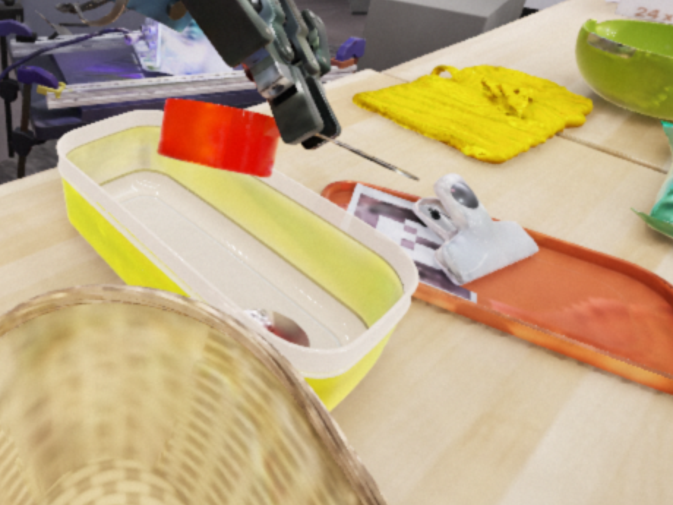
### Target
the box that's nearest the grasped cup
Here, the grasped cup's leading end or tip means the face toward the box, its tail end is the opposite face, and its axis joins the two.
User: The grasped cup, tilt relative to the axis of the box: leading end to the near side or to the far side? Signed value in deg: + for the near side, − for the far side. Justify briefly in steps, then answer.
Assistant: If it were straight, the grasped cup would be seen about 58° from end-on
It's seen about 88° from end-on
Its tail end leans 88 - 58 = 30° to the far side, so its leading end points to the near side
So: 30
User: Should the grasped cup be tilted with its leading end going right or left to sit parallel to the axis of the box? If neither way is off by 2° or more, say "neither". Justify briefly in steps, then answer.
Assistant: Leading end at [212, 166]
30 mm back along its center line: [221, 118]
If it were straight, that would be at [217, 123]
The difference has a component of 3.5 px right
At about 1.67 px/mm, that's 3.5 / 1.67 = 2.1 mm
Its tail end leans asin(2.1 / 30) = 4° that way, so its leading end points left
So: Right
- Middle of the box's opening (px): [208, 192]
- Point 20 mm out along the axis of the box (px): [211, 166]
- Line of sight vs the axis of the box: 55°
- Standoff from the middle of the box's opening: 20.0 mm
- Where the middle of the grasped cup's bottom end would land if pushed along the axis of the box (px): [209, 193]
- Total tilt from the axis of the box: 30°
